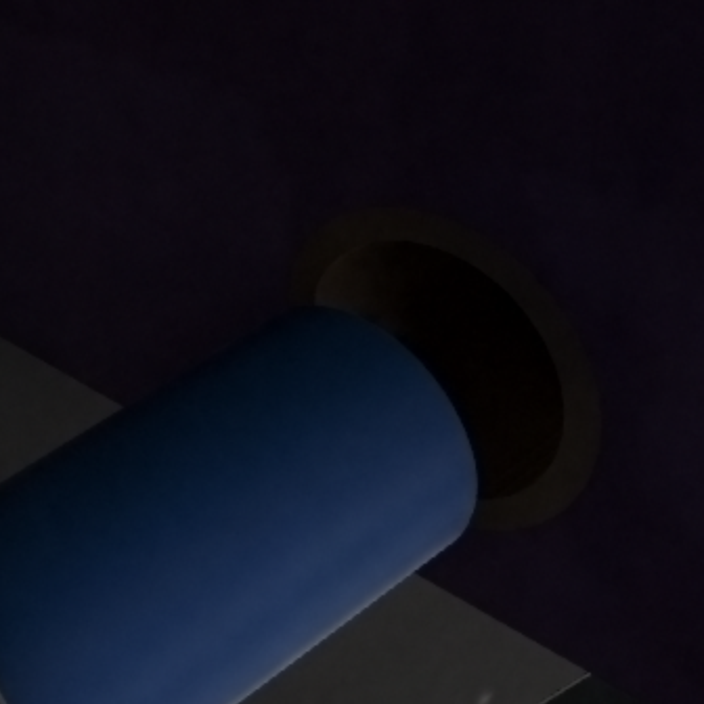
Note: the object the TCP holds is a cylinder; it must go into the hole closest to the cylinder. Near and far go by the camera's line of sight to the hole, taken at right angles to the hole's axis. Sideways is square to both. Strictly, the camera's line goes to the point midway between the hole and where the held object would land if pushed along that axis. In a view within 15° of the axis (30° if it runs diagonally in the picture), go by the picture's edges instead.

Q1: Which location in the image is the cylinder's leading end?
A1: [367, 421]
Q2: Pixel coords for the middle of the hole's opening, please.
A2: [426, 372]
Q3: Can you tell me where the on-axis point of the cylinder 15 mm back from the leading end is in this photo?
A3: [159, 562]
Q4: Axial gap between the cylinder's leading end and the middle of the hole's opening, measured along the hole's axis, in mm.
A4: 8.1 mm
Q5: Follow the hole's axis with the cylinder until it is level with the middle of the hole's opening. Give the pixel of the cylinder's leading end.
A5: [458, 357]
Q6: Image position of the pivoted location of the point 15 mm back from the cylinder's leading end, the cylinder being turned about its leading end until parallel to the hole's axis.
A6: [171, 558]
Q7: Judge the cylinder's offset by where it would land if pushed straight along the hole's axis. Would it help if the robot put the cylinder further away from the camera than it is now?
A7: Yes
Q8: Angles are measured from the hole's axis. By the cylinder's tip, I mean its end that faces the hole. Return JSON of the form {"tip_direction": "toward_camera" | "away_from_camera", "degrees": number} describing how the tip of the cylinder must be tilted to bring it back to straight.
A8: {"tip_direction": "away_from_camera", "degrees": 5.0}
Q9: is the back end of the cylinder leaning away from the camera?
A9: yes
